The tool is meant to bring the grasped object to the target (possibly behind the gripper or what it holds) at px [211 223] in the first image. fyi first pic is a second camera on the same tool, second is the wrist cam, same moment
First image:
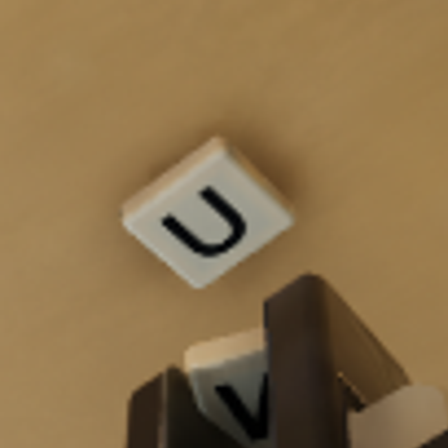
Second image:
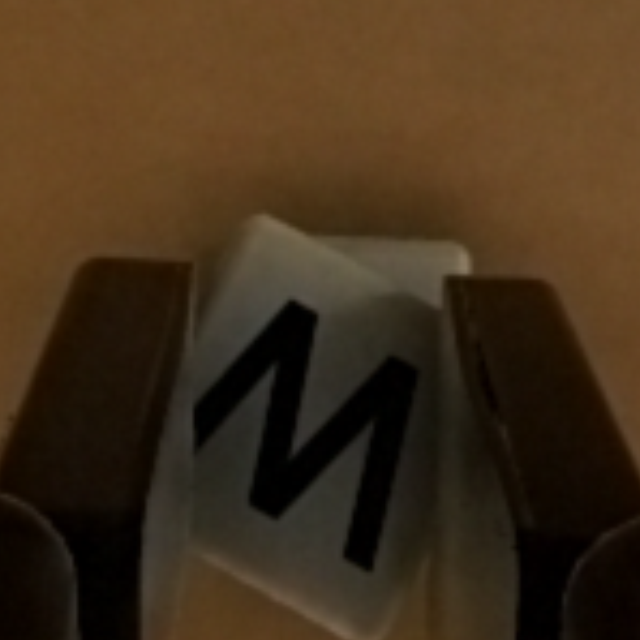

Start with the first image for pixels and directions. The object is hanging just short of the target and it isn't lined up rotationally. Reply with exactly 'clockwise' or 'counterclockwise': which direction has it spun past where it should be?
clockwise
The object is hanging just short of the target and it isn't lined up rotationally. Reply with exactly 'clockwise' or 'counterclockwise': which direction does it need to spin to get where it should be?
counterclockwise
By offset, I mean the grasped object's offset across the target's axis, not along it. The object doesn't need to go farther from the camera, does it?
Yes, it does.
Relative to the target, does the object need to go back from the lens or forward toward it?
Back from the lens, 1.5 mm.
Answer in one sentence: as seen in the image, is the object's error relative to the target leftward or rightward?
Its error is rightward.
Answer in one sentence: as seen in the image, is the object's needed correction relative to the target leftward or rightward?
Its needed correction is leftward.
